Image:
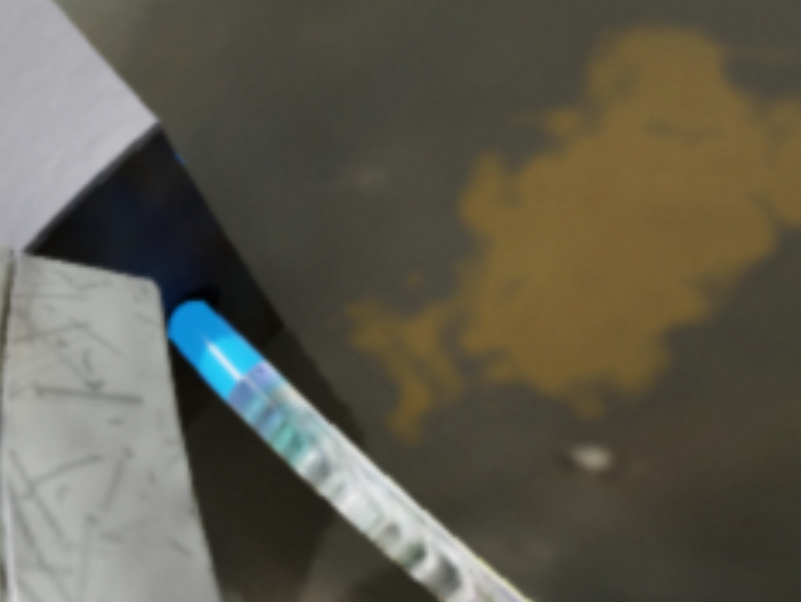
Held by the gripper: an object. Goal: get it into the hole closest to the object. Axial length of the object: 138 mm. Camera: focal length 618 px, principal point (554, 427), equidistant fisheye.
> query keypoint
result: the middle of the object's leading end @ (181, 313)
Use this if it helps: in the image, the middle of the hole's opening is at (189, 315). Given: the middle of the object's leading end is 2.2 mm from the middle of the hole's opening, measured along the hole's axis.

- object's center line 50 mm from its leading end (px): (425, 548)
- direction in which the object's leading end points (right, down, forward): [-0.72, -0.68, -0.15]
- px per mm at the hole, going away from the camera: 2.7
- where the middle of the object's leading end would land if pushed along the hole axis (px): (173, 304)
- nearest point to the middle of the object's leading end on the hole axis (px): (197, 325)

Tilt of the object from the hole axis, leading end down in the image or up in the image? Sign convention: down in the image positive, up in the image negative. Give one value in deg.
3

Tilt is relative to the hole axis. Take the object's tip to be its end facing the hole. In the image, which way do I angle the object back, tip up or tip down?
Tip up

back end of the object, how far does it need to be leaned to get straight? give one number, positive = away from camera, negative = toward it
-3°

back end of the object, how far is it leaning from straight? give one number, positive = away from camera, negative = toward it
+3°

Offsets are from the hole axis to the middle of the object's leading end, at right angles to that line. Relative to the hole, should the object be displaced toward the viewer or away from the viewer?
Away from the viewer
